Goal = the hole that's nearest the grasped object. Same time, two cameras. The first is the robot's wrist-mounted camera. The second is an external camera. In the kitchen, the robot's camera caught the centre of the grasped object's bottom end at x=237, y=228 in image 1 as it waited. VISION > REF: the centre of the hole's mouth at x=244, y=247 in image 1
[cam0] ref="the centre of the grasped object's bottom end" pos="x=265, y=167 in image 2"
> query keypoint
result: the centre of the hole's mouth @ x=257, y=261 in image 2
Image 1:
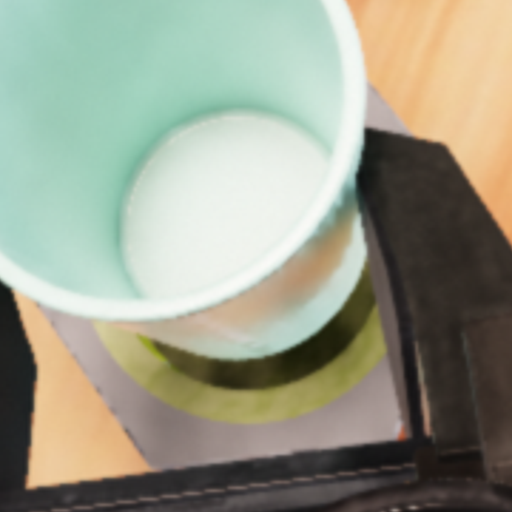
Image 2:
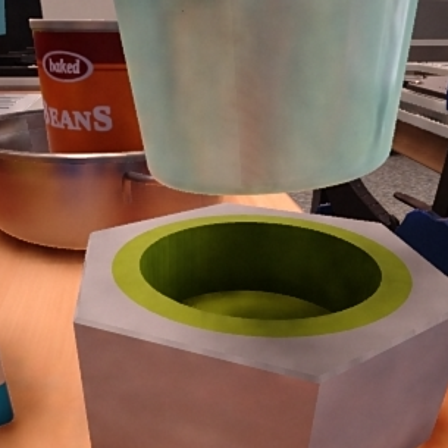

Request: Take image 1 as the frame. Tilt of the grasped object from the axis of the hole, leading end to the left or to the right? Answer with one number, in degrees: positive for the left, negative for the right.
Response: -4
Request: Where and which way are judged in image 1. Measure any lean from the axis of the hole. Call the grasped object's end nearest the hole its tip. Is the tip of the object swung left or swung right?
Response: It's swung right.
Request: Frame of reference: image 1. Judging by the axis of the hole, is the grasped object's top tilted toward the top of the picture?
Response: Yes
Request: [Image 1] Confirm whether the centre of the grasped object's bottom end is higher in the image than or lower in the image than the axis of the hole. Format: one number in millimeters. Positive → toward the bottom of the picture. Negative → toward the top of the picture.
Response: -0.7
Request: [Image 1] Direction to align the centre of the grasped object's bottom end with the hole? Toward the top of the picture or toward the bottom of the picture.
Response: Down
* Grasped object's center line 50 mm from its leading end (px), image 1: x=166, y=133
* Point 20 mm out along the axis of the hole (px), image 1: x=232, y=228
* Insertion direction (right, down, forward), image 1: [0.16, 0.28, 0.95]
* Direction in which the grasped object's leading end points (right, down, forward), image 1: [0.23, 0.34, 0.91]
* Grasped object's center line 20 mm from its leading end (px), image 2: x=262, y=18
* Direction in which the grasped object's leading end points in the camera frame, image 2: [0.09, 0.85, 0.52]
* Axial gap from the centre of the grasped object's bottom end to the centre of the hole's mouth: 15.8 mm
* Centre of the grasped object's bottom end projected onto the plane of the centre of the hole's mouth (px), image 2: x=257, y=259
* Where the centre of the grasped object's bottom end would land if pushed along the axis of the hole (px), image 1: x=247, y=243
